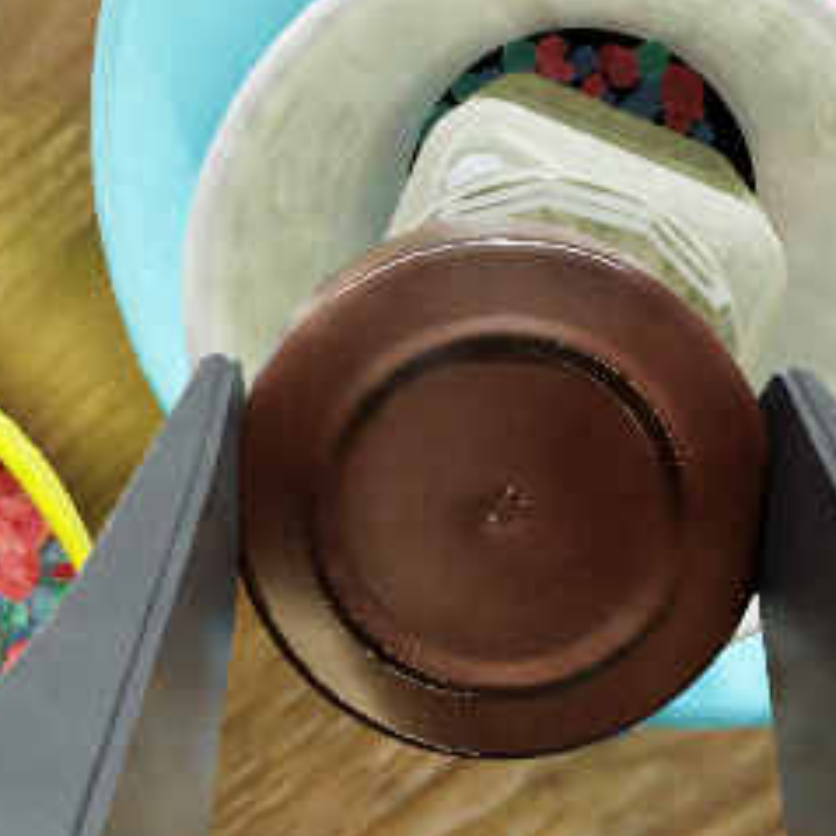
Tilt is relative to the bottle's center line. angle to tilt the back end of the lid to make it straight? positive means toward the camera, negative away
-3°

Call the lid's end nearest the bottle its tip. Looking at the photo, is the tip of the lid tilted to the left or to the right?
To the left.

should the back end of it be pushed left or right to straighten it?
left

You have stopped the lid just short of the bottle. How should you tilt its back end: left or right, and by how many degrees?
Left, 8°

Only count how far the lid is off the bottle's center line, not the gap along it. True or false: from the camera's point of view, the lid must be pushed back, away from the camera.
False

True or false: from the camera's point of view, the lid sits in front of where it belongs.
False

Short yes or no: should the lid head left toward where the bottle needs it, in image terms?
No
